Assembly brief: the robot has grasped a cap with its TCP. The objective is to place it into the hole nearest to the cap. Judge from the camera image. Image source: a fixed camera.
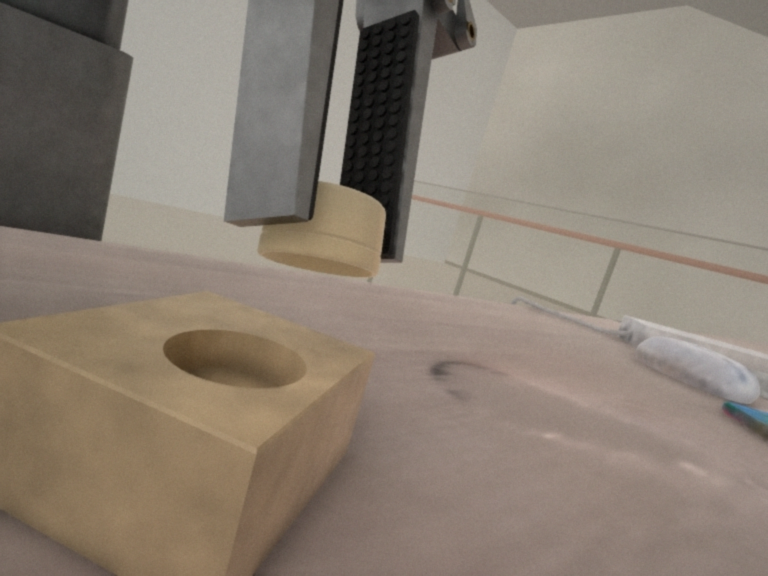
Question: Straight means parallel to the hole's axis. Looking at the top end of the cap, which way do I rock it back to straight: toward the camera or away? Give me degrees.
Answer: Toward the camera, 16.6°
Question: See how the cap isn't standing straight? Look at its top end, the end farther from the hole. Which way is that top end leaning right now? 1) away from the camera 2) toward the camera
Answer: 1
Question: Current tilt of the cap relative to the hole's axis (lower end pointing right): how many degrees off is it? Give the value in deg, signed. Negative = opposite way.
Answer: 3.3
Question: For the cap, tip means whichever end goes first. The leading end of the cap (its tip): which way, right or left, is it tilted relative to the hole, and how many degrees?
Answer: Right, 3.3°
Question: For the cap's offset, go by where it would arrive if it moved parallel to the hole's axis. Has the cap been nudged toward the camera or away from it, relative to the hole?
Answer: Away from it
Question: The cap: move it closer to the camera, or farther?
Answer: Closer
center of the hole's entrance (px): [238, 355]
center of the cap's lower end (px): [318, 265]
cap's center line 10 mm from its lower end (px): [325, 226]
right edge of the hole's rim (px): [306, 369]
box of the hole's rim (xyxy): [162, 329, 306, 387]
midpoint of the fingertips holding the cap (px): [323, 234]
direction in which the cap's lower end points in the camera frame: [-0.16, 0.98, -0.11]
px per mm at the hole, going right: 4.6
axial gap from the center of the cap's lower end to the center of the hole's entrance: 22.3 mm
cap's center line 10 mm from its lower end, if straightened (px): [328, 226]
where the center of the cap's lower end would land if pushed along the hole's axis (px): [296, 348]
